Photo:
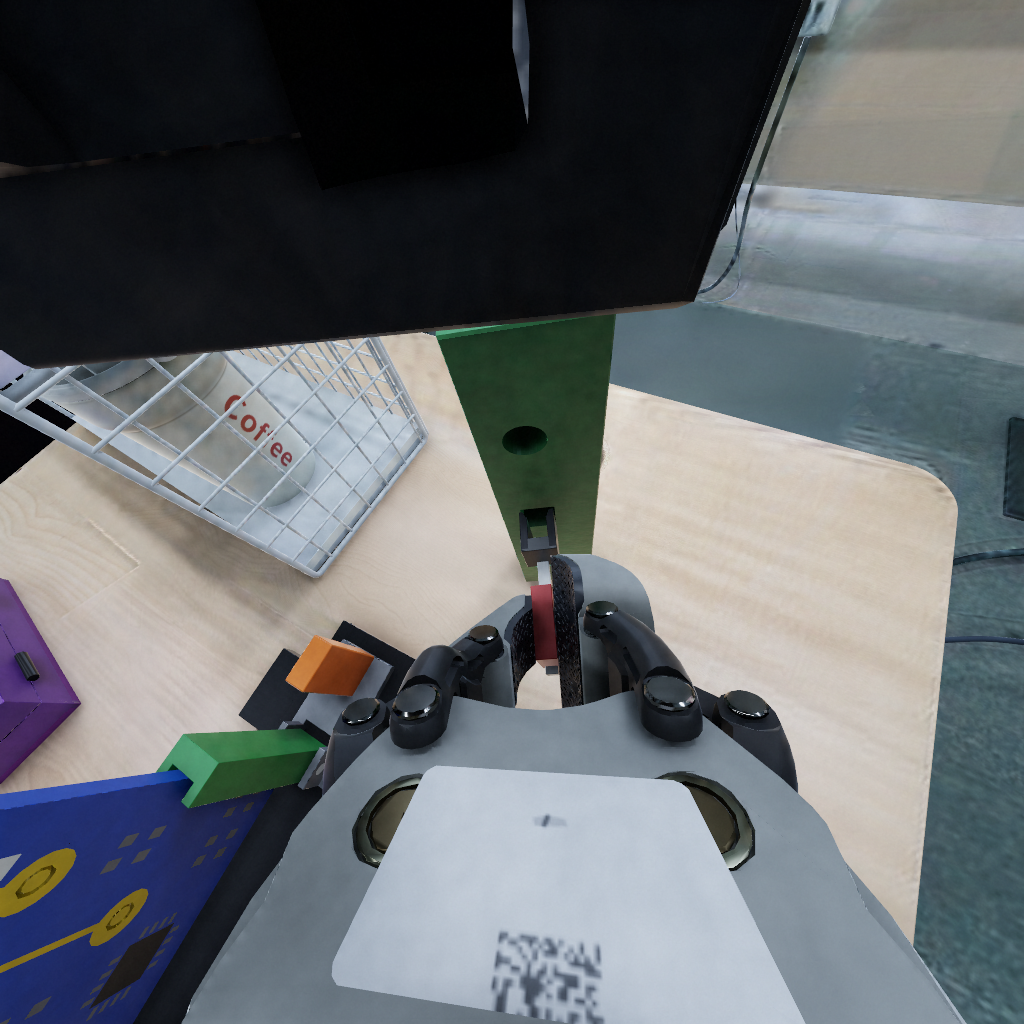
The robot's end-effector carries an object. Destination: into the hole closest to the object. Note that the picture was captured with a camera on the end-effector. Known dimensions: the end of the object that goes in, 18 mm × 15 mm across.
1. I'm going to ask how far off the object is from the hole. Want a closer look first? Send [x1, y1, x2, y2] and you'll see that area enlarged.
[390, 390, 650, 650]
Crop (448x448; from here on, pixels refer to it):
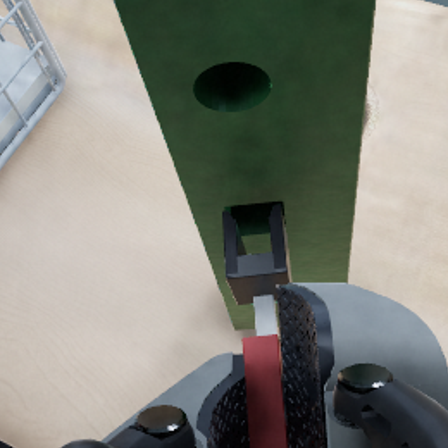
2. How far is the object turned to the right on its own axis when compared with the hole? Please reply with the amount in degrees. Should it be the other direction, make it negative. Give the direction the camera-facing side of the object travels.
-3
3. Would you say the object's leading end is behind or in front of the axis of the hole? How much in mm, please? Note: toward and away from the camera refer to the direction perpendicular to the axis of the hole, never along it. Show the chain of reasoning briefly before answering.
Leading end at (255, 223), hole at (256, 219)
Gap along the axis ≈ 6.7 mm
Pushed straight in, it lands at (254, 201)
Its miss has a component of 18.5 px toward the viewer
Scale that way ≈ 1.7 px/mm
Offset = 18.5 / 1.7 = 10.9 mm
Answer: in front, 10.9 mm
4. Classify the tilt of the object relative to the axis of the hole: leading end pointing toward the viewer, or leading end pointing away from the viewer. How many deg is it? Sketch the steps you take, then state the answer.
Leading end at (255, 223)
50 mm back along its center line: (271, 416)
If it were straight, that would be at (270, 417)
The difference has a component of 0.7 px toward the viewer
At about 0.86 px/mm, that's 0.7 / 0.86 = 0.8 mm
Its tail end leans asin(0.8 / 50) = 1° that way, so its leading end points away from the viewer
Answer: away, 1 degree
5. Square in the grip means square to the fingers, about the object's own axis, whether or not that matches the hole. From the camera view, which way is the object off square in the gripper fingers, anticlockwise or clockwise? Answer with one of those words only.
anticlockwise
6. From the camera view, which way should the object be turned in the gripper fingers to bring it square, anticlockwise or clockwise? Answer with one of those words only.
clockwise
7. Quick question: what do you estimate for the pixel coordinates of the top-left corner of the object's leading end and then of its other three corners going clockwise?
(221, 210), (280, 203), (287, 234), (233, 241)
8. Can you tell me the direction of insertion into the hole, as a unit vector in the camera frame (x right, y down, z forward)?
[-0.03, -0.88, 0.48]
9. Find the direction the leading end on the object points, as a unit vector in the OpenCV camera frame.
[-0.04, -0.87, 0.49]
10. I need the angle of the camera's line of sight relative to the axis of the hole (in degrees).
63 degrees
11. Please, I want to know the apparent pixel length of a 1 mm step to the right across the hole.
3.5
